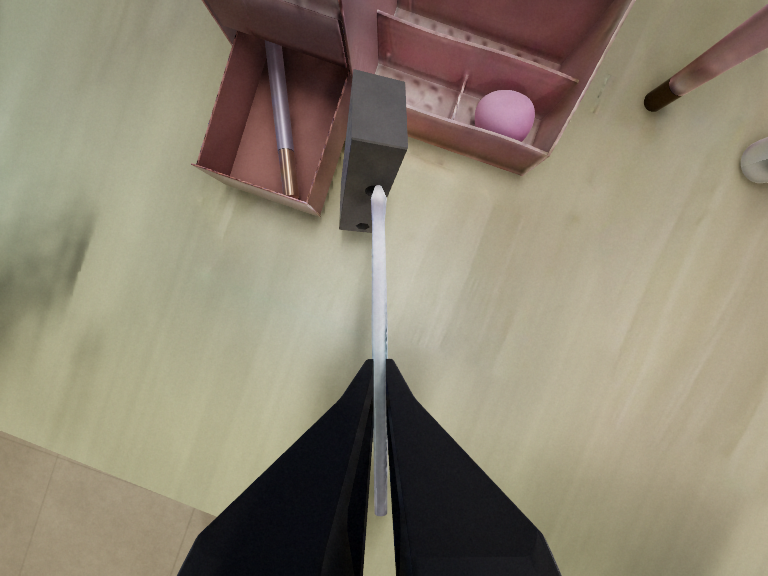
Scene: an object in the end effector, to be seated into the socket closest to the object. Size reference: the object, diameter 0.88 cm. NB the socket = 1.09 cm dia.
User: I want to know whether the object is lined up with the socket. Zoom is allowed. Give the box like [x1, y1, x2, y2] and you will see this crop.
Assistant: [330, 150, 430, 250]
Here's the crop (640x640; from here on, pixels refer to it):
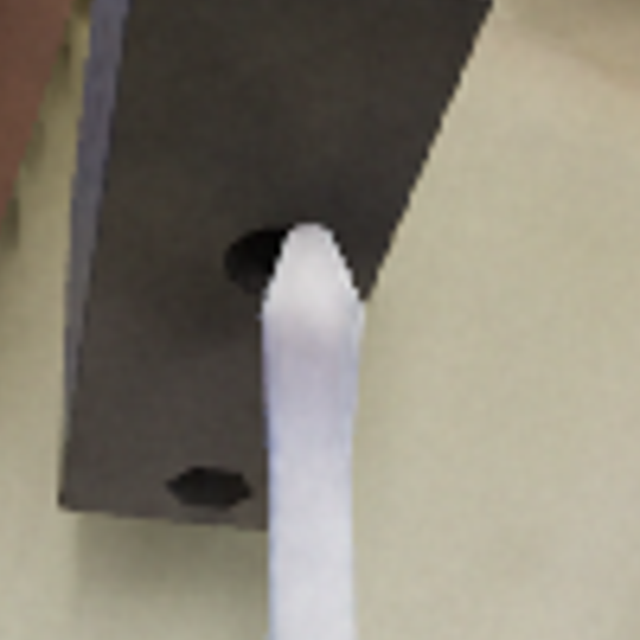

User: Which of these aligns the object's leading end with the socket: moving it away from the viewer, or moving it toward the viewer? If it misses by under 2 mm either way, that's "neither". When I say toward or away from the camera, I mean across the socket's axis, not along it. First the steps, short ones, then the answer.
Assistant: Leading end at [309, 240], socket at [282, 264]
Gap along the axis ≈ 2.4 mm
Pushed straight in, it lands at [309, 216]
Its miss has a component of 48.6 px toward the viewer
Scale that way ≈ 7.12 px/mm
Offset = 48.6 / 7.12 = 6.8 mm
Final answer: away

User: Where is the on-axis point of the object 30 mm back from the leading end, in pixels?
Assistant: [311, 540]

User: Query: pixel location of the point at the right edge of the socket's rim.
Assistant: [341, 265]

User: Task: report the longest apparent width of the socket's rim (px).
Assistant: 118 px

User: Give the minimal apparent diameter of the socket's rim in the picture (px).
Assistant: 73 px

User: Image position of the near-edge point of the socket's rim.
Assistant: [281, 226]

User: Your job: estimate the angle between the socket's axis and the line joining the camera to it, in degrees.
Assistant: 54 degrees

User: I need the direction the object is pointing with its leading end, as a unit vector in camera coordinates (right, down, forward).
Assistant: [-0.01, -0.95, 0.32]

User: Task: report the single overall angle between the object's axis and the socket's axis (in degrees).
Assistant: 4 degrees
